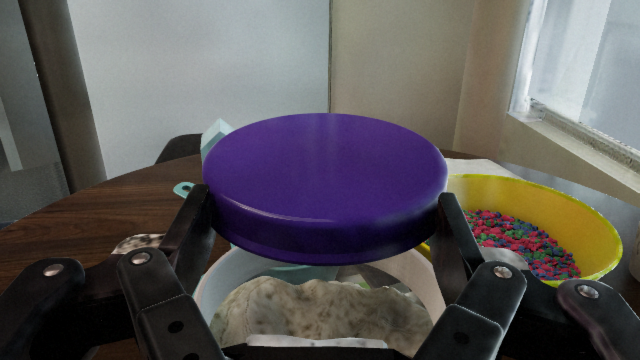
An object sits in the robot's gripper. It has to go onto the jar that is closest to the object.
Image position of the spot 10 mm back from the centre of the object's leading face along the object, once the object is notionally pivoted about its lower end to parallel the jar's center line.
[325, 164]

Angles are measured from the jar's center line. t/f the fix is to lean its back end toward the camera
false

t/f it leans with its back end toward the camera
true

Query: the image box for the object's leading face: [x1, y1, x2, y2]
[201, 138, 448, 267]

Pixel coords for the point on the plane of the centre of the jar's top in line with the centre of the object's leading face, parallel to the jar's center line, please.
[323, 236]

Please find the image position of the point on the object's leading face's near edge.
[322, 267]

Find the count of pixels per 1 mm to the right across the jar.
2.9

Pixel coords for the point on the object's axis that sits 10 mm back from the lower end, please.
[324, 165]

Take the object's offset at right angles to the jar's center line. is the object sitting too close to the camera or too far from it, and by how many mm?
too far from the camera, 31.7 mm

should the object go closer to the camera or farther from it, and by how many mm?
closer to the camera, 31.7 mm

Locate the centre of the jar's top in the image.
[322, 285]

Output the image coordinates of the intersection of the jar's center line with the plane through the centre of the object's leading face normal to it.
[323, 230]

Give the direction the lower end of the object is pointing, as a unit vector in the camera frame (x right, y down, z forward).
[-0.01, 0.87, 0.49]
